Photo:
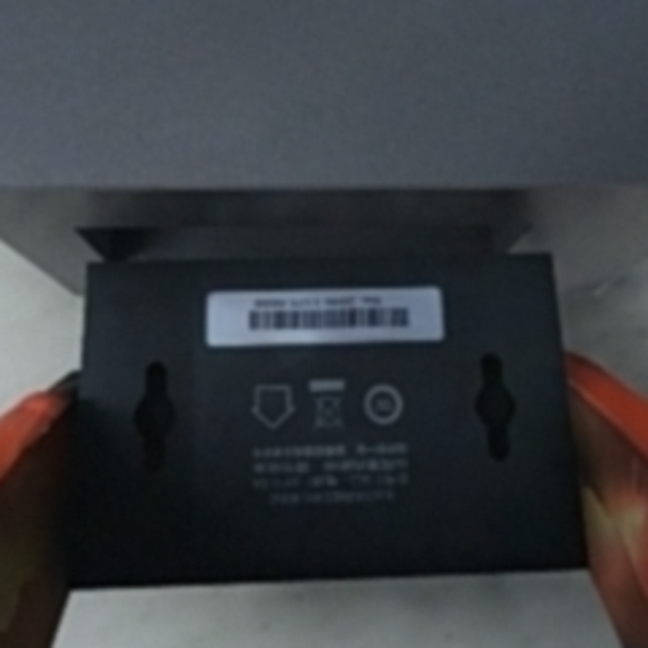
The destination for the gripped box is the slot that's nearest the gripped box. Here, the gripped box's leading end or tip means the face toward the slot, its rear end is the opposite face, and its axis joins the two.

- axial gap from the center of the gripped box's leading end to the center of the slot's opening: 4.9 mm
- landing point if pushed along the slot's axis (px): [320, 246]
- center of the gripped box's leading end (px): [320, 270]
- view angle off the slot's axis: 72 degrees
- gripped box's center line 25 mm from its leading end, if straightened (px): [323, 402]

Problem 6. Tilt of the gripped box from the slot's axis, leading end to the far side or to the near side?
near side
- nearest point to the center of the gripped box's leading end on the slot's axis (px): [306, 270]
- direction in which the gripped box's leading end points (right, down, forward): [-0.03, -0.97, 0.25]

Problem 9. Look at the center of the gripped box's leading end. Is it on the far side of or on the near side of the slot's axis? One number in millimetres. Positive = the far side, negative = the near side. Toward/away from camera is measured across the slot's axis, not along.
-0.2
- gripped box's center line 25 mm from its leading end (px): [324, 403]
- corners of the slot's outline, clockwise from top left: [72, 227], [534, 225], [495, 262], [109, 265]

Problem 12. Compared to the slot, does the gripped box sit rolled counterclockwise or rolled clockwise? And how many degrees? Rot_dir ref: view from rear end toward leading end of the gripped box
0 degrees
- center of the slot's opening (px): [306, 247]

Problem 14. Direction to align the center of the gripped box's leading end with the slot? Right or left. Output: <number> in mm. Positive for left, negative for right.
+2.7

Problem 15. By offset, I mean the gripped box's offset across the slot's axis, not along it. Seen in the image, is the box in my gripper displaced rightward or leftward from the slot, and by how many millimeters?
Rightward, 2.7 mm
